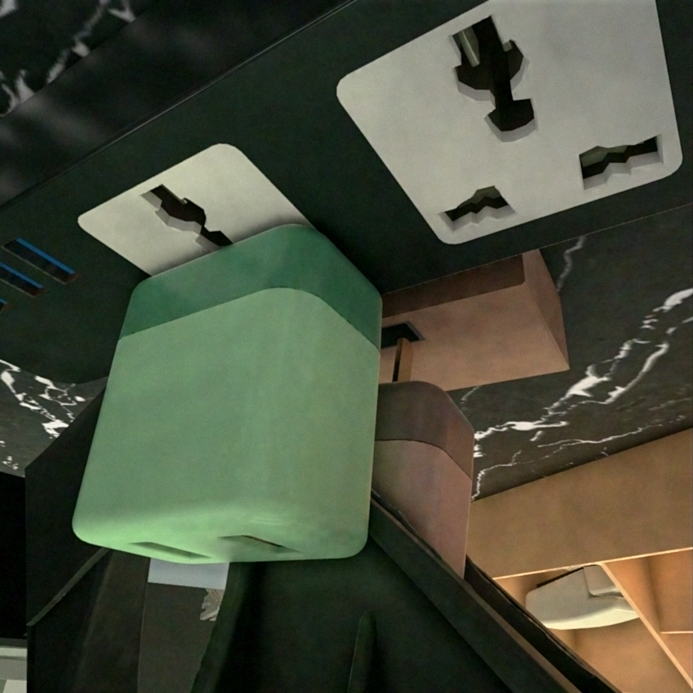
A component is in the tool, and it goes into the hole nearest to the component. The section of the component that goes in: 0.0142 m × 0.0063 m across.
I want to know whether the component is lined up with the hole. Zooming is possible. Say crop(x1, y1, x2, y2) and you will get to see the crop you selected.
crop(310, 260, 470, 420)
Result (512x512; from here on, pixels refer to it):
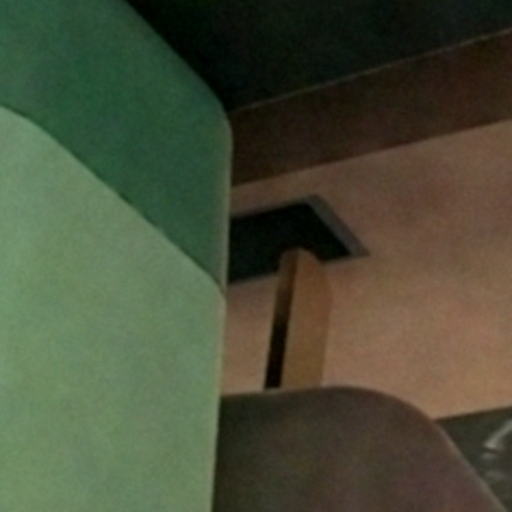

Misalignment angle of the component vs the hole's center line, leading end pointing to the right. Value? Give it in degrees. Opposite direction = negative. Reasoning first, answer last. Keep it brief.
Leading end at (228, 270)
10 mm back along its center line: (209, 394)
If it were straight, that would be at (223, 395)
The difference has a component of 14.2 px to the left
At about 14.4 px/mm, that's 14.2 / 14.4 = 1.0 mm
Its tail end leans asin(1.0 / 10) = 6° that way, so its leading end points to the right
Answer: 6

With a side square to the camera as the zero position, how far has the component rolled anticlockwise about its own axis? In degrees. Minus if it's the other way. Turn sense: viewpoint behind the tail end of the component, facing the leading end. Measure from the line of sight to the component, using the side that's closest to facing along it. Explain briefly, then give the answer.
Across its leading end, its midline runs from (142, 281) to (319, 260)
Square to the camera, that would run from (131, 256) to (326, 285)
So it's rolled about 30° anticlockwise
Answer: 30

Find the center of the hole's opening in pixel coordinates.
(229, 251)

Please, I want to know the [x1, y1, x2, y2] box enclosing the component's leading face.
[122, 237, 336, 301]

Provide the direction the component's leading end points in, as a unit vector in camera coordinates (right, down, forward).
[0.16, -0.86, 0.48]

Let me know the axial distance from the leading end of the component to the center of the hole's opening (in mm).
1.6 mm

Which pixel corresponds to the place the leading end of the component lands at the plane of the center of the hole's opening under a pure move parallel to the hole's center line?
(229, 251)
